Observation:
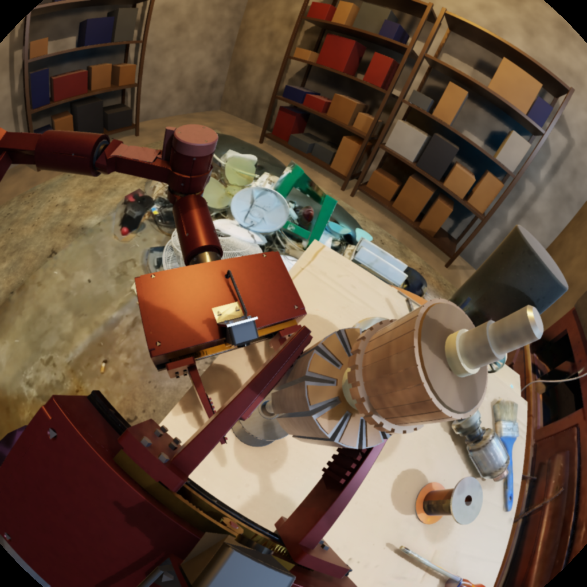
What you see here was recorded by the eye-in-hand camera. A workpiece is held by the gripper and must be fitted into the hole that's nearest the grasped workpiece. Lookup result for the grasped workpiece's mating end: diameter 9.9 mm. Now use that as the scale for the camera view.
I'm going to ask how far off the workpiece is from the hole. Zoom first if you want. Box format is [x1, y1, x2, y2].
[210, 350, 310, 450]
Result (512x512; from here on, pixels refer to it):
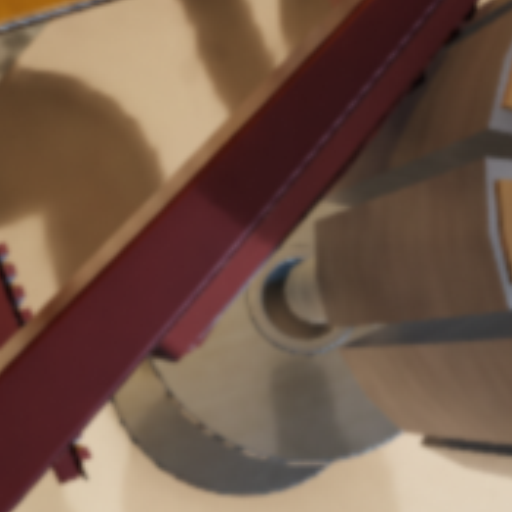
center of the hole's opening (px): [304, 298]
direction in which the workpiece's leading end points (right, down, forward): [-0.35, 0.44, 0.83]
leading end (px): [315, 290]
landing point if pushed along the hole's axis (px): [287, 320]
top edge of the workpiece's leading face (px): [318, 258]
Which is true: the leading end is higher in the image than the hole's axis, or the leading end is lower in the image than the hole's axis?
lower
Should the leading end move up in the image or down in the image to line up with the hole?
up
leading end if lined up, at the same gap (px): [332, 268]
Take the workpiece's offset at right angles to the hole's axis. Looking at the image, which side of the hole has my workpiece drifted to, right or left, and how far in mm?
Left, 3 mm
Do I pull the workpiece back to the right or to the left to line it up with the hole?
right
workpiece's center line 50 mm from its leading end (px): [434, 268]
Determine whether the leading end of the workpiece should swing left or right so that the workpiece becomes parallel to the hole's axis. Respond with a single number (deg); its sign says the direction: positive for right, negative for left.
4
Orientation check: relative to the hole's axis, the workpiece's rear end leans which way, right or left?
right
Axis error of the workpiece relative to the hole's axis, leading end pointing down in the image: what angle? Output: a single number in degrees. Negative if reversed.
-10
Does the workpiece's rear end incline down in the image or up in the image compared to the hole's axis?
down
